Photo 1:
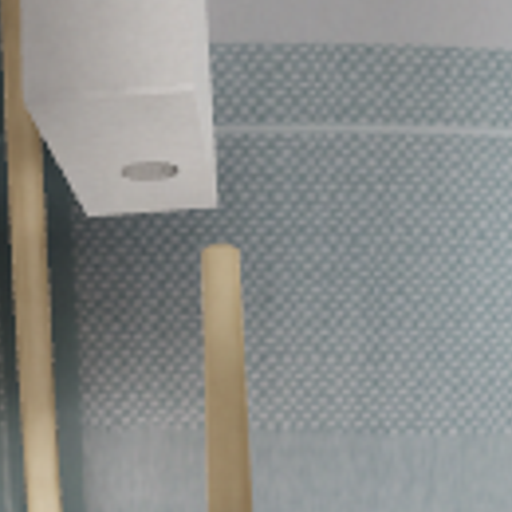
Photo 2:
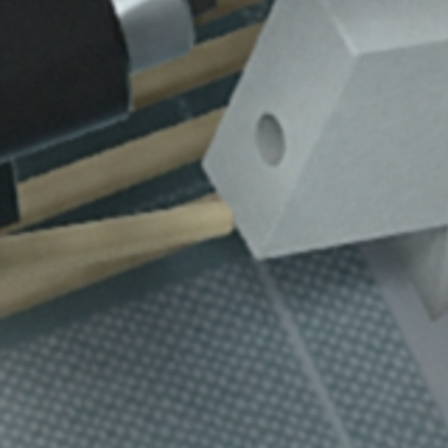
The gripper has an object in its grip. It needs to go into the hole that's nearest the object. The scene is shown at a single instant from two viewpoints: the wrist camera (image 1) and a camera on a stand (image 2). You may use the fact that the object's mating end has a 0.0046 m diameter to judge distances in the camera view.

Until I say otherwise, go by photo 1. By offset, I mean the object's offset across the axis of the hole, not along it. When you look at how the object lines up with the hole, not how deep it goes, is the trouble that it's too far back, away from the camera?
Yes
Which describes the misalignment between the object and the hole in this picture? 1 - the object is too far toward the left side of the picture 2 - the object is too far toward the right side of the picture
2
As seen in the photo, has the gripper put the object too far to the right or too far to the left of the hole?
It has put it too far to the right.
